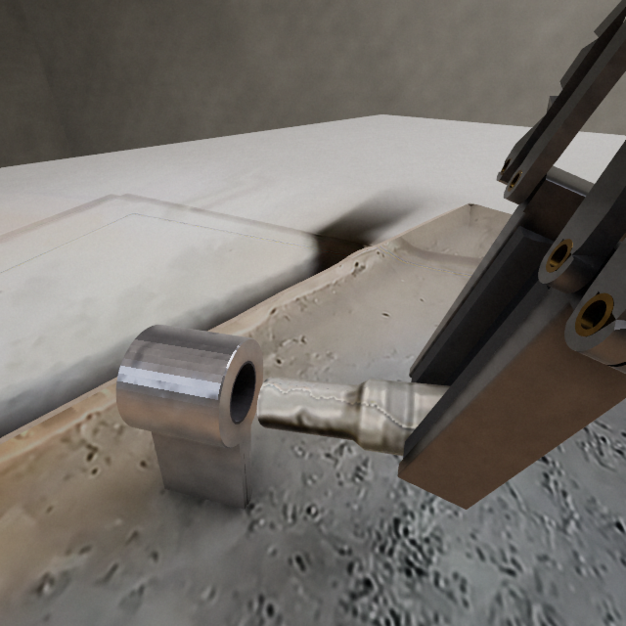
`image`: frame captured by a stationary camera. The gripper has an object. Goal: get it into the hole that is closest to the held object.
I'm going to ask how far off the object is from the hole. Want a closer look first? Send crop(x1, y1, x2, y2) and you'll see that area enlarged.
crop(200, 250, 470, 520)
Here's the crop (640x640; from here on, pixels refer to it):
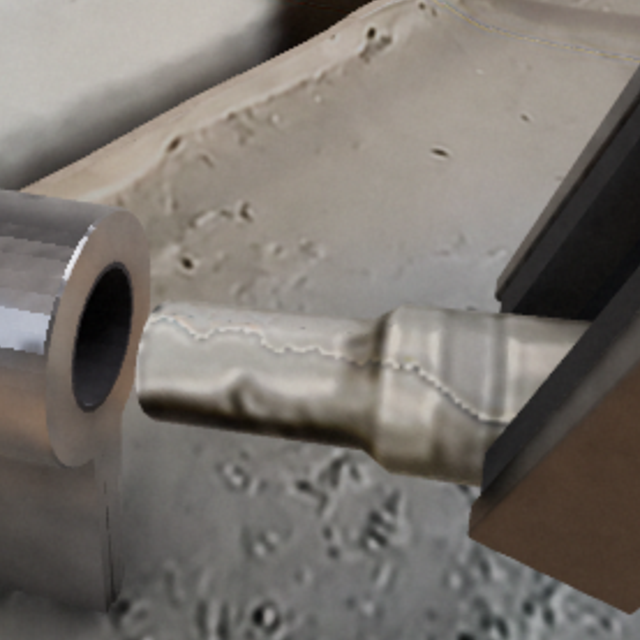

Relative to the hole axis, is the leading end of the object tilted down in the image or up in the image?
down

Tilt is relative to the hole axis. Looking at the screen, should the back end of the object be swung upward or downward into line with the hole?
downward

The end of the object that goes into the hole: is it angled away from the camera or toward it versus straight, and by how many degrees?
Away from the camera, 5°

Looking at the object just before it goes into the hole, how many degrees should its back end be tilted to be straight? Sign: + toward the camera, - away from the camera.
-5°

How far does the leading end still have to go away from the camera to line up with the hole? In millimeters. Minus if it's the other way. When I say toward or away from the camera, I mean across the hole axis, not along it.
-1.5

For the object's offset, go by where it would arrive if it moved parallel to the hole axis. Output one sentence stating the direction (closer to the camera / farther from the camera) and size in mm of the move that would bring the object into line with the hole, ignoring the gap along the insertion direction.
Move it 1.5 mm closer to the camera.

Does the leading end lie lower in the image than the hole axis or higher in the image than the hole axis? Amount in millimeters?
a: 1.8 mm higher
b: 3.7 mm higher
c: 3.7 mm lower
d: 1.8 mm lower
d

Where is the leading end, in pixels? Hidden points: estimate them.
(159, 358)

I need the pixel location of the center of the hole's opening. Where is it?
(104, 335)

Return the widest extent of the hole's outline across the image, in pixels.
140 px

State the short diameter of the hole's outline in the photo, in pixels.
49 px

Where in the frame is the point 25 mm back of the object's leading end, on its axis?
(321, 378)

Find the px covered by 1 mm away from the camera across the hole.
2.4

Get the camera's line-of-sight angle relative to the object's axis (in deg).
68 deg

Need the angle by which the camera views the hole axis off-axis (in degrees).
69 deg

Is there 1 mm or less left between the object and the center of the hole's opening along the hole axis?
no

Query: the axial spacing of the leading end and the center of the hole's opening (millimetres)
8.7 mm

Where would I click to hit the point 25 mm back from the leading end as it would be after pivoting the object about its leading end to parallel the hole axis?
(322, 388)

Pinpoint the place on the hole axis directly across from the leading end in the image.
(159, 345)

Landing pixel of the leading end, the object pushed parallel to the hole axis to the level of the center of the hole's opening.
(105, 348)

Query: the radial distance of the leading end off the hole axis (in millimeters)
2.3 mm
